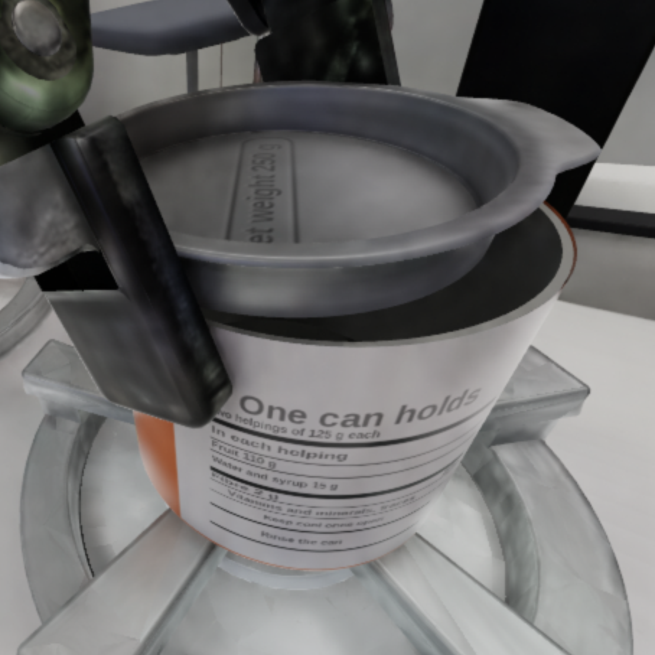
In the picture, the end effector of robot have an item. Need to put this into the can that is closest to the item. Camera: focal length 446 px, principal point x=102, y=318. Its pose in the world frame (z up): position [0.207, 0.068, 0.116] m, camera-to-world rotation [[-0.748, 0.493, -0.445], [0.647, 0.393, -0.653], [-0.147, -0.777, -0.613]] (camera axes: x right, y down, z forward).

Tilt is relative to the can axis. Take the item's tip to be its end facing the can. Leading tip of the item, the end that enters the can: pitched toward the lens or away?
Away
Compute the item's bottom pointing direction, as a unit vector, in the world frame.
[-0.01, -0.04, -1.00]
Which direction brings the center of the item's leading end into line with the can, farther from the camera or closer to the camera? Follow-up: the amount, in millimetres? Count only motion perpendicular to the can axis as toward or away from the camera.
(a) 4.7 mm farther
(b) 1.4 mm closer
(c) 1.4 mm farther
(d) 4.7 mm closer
b
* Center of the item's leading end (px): x=264, y=199
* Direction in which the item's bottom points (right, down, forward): [0.13, 0.76, 0.64]
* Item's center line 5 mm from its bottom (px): x=267, y=169
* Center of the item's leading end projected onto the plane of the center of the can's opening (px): x=263, y=209
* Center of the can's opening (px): x=303, y=213
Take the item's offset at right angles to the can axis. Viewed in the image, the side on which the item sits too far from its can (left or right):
Left
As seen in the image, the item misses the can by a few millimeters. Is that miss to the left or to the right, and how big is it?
To the left, 6.2 mm
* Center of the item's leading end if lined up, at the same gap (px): x=304, y=203
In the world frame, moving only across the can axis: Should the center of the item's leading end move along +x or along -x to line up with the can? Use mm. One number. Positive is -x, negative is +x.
1.8
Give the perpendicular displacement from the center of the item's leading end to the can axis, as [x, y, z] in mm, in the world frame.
[-1.8, 6.1, 0.0]
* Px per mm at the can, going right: 6.7
